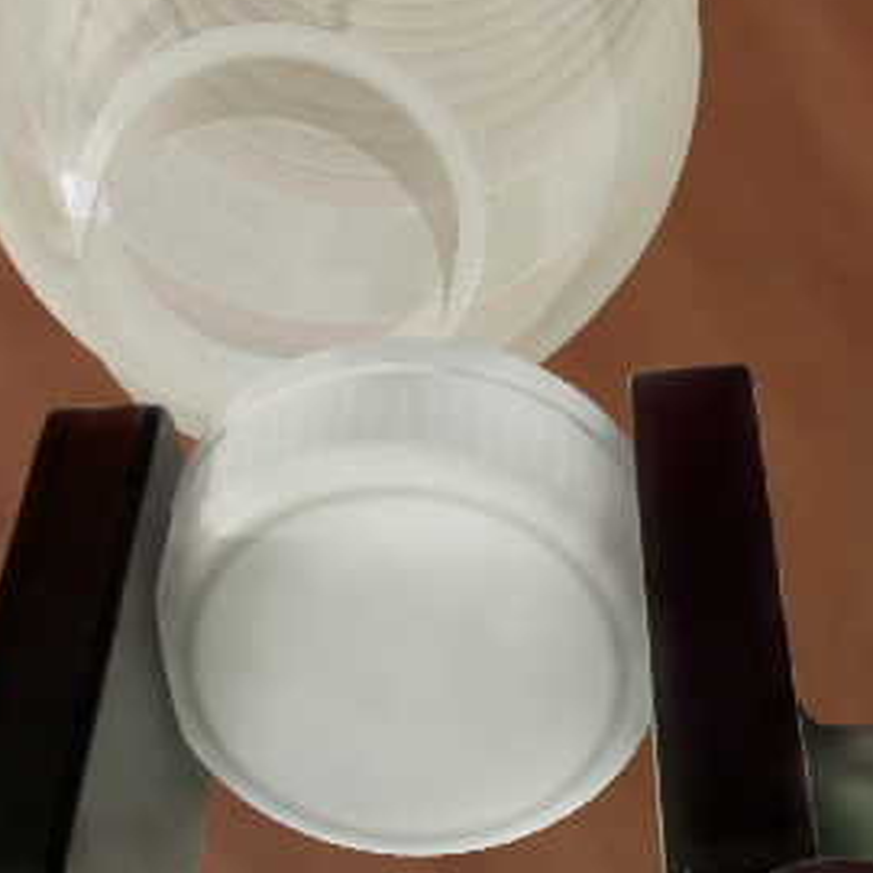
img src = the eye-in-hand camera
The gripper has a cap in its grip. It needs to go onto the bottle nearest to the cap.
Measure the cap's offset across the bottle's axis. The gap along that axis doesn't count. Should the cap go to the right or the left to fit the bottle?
It should go to the left.
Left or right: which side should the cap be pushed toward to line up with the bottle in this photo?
left
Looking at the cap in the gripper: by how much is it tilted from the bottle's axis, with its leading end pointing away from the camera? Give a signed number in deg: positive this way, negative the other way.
-4
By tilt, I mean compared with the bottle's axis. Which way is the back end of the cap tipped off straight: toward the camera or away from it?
The back end is tipped away from the camera.
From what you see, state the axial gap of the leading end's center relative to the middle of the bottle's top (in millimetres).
23.8
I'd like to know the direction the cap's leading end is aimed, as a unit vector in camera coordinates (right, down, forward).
[0.09, -0.53, 0.84]
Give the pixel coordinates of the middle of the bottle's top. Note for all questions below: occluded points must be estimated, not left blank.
(259, 291)
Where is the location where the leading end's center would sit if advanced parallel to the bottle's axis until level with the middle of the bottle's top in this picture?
(437, 369)
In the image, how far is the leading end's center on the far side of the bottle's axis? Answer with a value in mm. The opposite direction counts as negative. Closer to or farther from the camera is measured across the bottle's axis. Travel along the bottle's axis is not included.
3.1
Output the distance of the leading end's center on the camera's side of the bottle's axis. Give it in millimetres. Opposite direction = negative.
-3.1
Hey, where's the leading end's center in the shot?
(416, 549)
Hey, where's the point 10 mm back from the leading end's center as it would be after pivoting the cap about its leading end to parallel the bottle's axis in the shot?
(406, 643)
